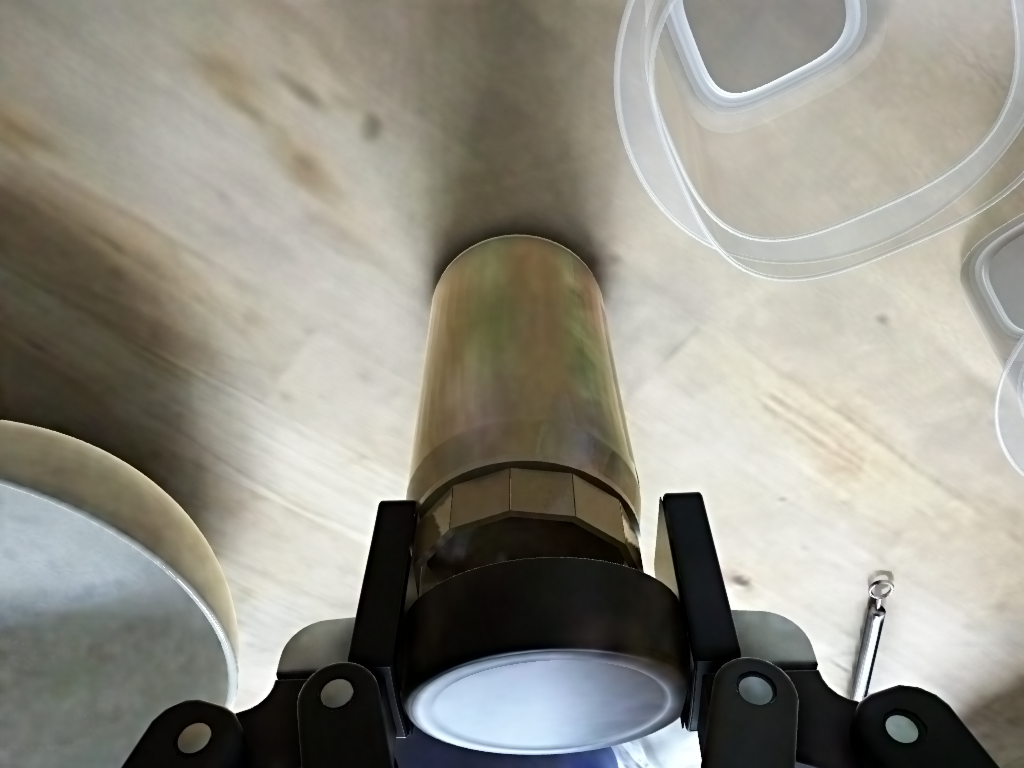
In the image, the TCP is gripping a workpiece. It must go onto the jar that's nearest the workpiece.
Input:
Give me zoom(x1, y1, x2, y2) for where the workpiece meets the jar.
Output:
zoom(310, 278, 800, 768)
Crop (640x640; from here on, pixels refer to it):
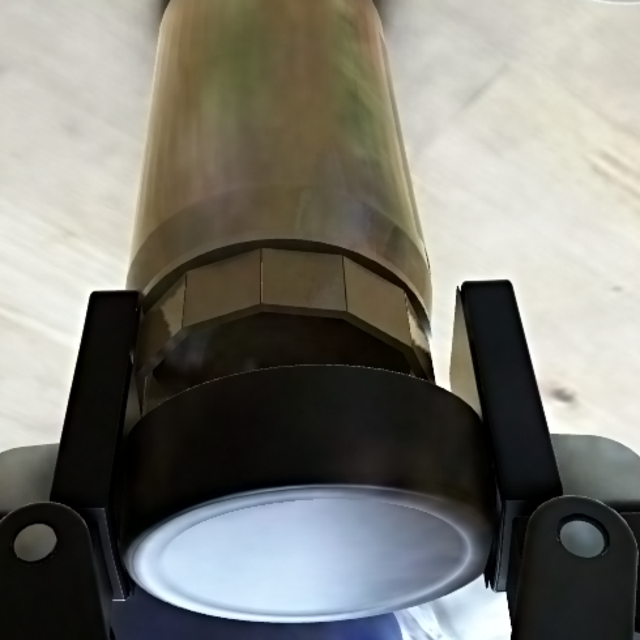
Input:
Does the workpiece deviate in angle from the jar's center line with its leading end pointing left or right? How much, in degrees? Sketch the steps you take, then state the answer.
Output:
Leading end at [304, 451]
10 mm back along its center line: [309, 524]
If it were straight, that would be at [307, 516]
The difference has a component of 2.3 px right
At about 7.93 px/mm, that's 2.3 / 7.93 = 0.3 mm
Its back end leans asin(0.3 / 10) = 2° that way, so its leading end points left
Answer: 2 degrees left
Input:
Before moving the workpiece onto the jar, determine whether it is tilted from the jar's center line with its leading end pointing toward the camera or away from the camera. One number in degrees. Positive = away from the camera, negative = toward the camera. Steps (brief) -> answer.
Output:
Leading end at [304, 451]
10 mm back along its center line: [309, 524]
If it were straight, that would be at [307, 516]
The difference has a component of 9.9 px away from the camera
At about 4.85 px/mm, that's 9.9 / 4.85 = 2.0 mm
Its back end leans asin(2.0 / 10) = 12° that way, so its leading end points toward the camera
Answer: -12
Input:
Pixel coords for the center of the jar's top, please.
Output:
[281, 416]
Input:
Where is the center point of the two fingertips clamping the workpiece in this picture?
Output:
[301, 321]
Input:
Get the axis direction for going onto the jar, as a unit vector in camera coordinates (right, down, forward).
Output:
[0.00, -0.58, 0.81]
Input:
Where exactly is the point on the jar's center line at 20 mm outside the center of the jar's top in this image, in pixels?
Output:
[283, 544]
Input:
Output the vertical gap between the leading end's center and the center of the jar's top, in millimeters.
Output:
5.9
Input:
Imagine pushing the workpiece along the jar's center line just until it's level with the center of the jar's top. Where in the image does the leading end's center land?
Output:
[303, 416]
